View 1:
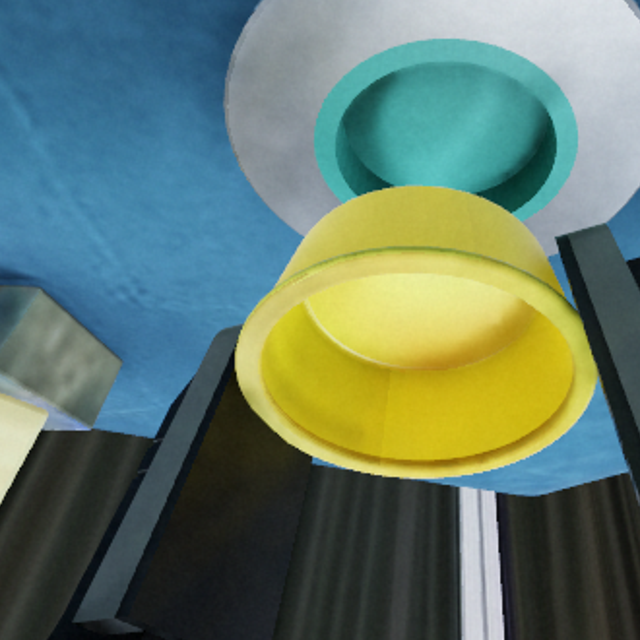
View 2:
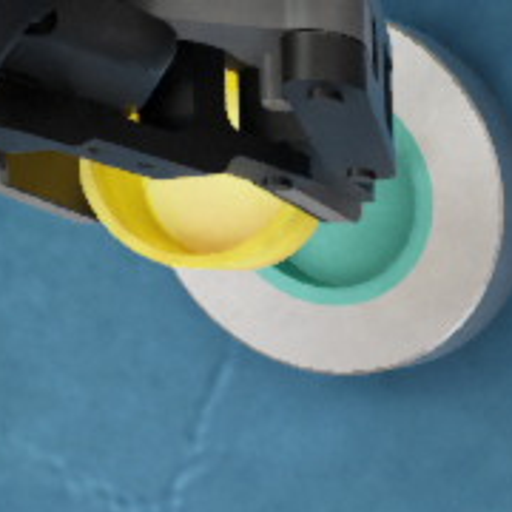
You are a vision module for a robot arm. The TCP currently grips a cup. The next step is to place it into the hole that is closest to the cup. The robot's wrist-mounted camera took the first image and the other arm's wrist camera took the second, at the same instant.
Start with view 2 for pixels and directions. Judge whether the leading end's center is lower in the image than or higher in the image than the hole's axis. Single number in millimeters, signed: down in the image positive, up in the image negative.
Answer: -1.4
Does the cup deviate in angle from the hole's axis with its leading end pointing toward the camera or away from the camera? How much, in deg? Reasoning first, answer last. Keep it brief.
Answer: Leading end at (235,179)
10 mm back along its center line: (212,166)
If it were straight, that would be at (209,176)
The difference has a component of 2.8 px toward the camera
At about 4.63 px/mm, that's 2.8 / 4.63 = 0.6 mm
Its rear end leans asin(0.6 / 10) = 3° that way, so its leading end points away from the camera
=> Away, 3 degrees
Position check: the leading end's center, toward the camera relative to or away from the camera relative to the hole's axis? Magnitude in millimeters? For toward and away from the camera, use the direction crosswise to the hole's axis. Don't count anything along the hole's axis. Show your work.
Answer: View 2: leading end at (235,179), hole at (322,193)
View 1: leading end at (422,289), hole at (445,159)
Let g be the gap along the axis, d the offset away from view 2's camera, and s the offset downward in view 2
s ≈ -1.4 mm
In view 2 it looks 17.6 mm out along the axis: 0.44 g + 0.9 d = 17.6
In view 1 it looks 21.1 mm out along the axis: 0.67 g + 0.19 d + 0.72 s = 21.1
Solving: g = 31.9 mm, d = 4.0 mm
=> Away, 4.0 mm
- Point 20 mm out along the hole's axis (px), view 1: (446,233)
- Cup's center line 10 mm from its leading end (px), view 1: (419,337)
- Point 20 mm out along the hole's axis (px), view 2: (280,189)
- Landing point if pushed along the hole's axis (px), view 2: (307,185)
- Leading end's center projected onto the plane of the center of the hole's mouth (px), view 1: (426,158)
